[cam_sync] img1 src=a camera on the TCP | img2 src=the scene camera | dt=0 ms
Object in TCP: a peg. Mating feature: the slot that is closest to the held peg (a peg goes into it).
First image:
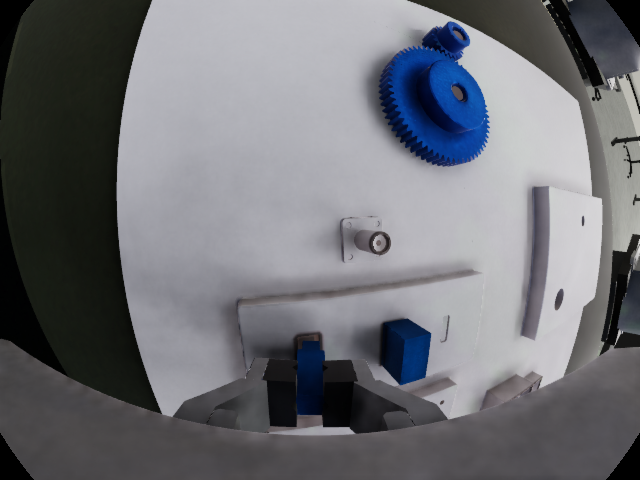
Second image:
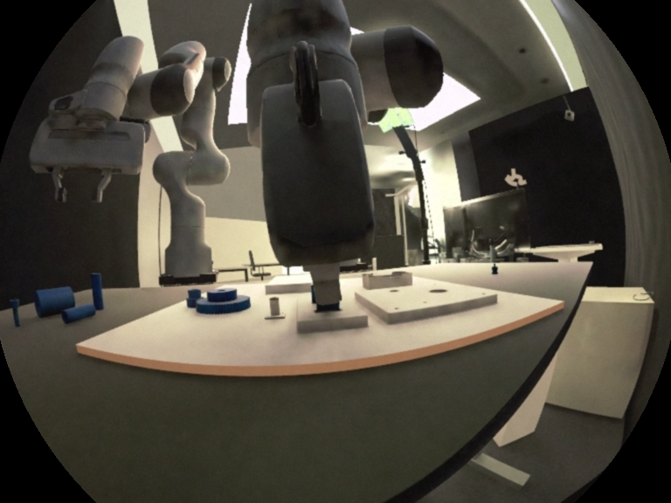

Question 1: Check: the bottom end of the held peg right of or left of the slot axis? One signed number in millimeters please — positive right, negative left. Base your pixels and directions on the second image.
0
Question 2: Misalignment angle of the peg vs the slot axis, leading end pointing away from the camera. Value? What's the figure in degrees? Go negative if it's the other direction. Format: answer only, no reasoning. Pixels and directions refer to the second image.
+10.8
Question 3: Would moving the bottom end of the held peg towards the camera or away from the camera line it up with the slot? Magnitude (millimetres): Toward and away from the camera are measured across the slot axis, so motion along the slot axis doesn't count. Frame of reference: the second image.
0 mm
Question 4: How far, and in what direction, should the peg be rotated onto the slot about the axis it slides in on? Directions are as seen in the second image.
2.8 degrees counterclockwise
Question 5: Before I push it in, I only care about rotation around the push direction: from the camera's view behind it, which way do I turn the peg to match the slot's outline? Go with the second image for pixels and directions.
Counterclockwise
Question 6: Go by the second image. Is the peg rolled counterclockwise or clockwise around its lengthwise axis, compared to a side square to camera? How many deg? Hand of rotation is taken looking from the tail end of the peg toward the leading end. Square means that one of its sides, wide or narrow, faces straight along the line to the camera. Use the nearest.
Counterclockwise, 4.4°
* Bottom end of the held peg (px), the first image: (311, 359)
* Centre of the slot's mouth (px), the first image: (309, 358)
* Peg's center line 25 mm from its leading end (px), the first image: (310, 403)
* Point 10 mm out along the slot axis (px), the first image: (314, 371)
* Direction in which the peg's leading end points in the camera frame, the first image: [-0.03, -0.14, 0.99]
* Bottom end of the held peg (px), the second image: (327, 308)
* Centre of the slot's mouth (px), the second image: (327, 310)
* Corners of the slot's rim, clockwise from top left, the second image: (314, 310), (339, 308), (341, 310), (315, 312)
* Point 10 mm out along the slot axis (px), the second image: (327, 298)
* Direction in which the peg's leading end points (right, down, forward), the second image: [-0.03, 0.98, 0.17]
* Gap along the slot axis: 1 mm
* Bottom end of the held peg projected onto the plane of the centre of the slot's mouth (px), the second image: (327, 310)
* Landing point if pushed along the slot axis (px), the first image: (310, 358)
